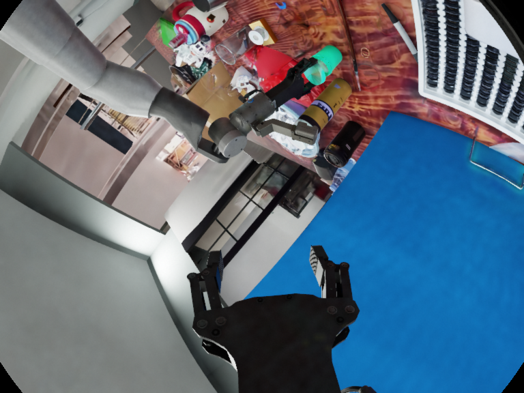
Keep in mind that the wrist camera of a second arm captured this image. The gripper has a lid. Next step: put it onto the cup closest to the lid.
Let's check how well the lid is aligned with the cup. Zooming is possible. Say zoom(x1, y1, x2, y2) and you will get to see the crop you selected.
zoom(260, 30, 360, 130)
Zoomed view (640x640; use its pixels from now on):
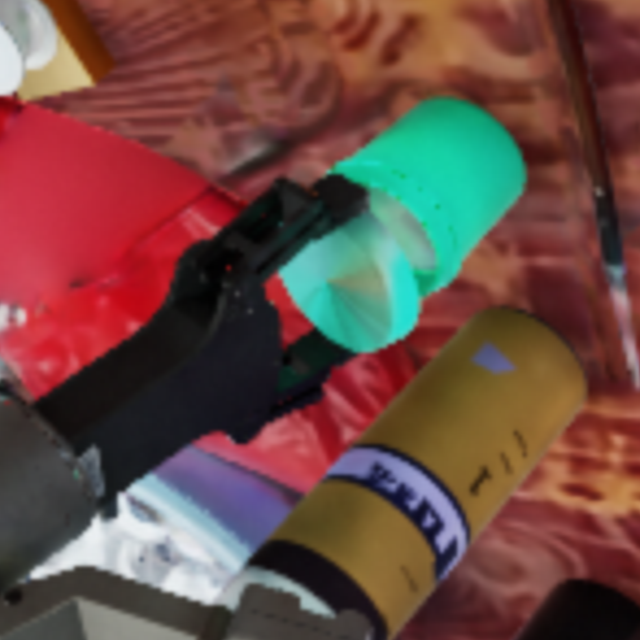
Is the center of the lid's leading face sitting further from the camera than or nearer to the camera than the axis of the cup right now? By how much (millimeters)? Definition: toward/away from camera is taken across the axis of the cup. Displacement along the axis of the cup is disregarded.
Unclear from this view: somewhere between 8 mm nearer and 4 mm further. A closer look or another angle would help.
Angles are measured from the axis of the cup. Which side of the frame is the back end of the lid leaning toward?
Left
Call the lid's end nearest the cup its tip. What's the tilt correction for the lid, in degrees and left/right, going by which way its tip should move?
11.5° left
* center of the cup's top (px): (375, 239)
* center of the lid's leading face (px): (356, 264)
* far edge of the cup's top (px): (342, 271)
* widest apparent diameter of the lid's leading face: 172 px
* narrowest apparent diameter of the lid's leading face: 88 px
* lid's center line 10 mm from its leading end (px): (337, 275)
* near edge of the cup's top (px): (410, 205)
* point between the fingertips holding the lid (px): (357, 261)
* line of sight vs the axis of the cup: 50.2°
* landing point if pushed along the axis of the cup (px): (376, 244)
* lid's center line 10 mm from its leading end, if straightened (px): (342, 277)
